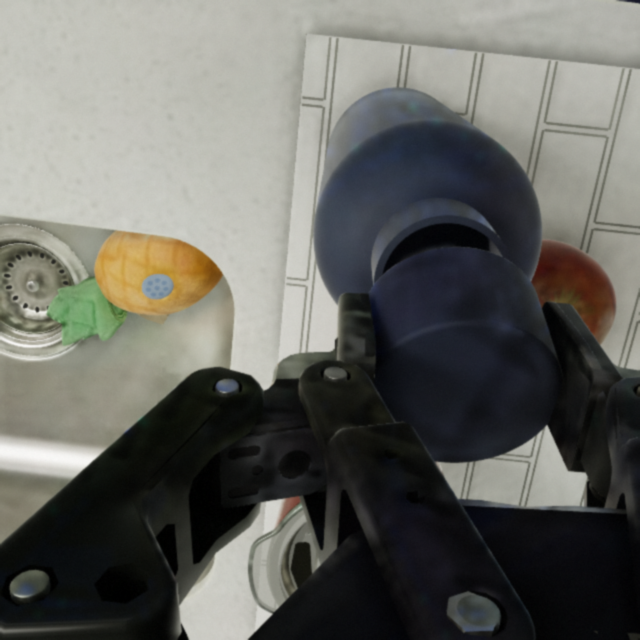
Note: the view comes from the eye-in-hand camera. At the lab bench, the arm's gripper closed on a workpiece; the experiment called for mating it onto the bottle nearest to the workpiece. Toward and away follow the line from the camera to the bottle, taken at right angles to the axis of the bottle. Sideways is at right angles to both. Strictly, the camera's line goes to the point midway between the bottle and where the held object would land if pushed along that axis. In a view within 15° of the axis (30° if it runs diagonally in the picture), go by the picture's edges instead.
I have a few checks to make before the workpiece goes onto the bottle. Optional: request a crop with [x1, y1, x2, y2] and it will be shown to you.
[230, 140, 580, 490]
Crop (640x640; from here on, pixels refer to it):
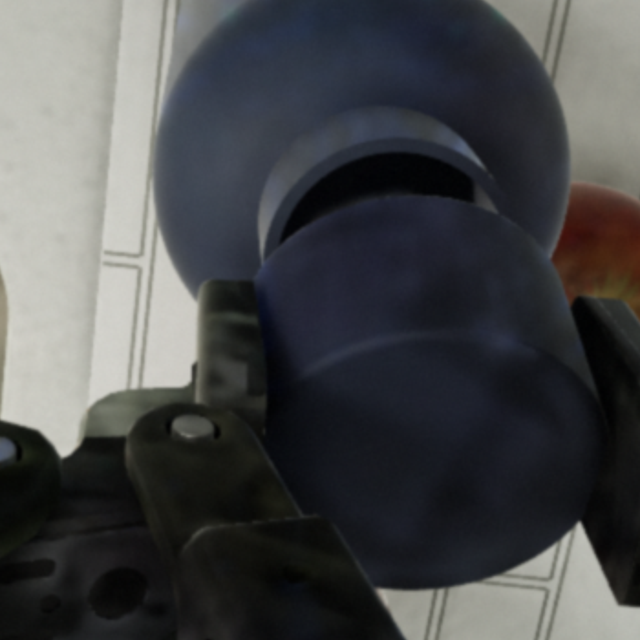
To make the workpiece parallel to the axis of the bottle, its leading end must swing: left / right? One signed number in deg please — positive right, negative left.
-7
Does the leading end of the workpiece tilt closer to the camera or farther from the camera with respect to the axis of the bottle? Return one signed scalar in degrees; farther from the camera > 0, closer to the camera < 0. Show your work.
Leading end at (399,326)
20 mm back along its center line: (416,431)
If it were straight, that would be at (421,388)
The difference has a component of 42.6 px farther from the camera
At about 7.64 px/mm, that's 42.6 / 7.64 = 5.6 mm
Its tail end leans asin(5.6 / 20) = 16° that way, so its leading end points closer to the camera
Final answer: -16
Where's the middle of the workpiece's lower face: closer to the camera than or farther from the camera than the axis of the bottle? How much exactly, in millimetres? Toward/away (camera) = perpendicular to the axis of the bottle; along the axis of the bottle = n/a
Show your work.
Leading end at (399,326), bottle at (391,264)
Gap along the axis ≈ 15.4 mm
Pushed straight on, it lands at (385,287)
Its miss has a component of 20.1 px farther from the camera
Scale that way ≈ 6.62 px/mm
Offset = 20.1 / 6.62 = 3.0 mm
Final answer: Farther, 3.0 mm
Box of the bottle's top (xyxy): [263, 138, 522, 382]
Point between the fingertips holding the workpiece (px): (400,350)
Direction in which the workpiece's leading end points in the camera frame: [0.04, -0.63, 0.78]
